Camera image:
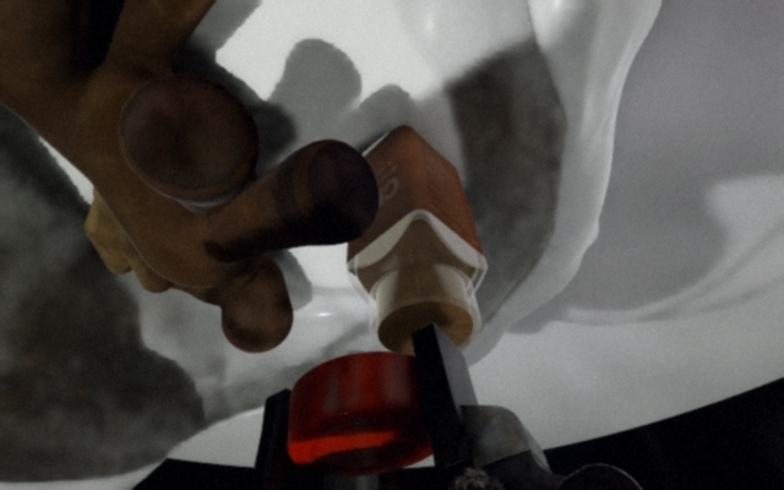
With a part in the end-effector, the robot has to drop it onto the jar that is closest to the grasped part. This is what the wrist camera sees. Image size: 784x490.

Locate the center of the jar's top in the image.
(425, 332)

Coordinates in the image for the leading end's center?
(366, 393)

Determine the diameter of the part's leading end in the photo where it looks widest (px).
151 px

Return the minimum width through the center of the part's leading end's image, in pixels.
74 px

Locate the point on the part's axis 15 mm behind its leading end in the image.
(371, 446)

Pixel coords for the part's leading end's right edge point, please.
(441, 383)

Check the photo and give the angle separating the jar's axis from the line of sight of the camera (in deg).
57°

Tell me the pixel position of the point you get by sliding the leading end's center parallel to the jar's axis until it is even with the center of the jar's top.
(367, 332)

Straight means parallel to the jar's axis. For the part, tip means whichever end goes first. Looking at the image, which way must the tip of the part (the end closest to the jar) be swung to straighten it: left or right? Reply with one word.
right

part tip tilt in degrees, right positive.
-5
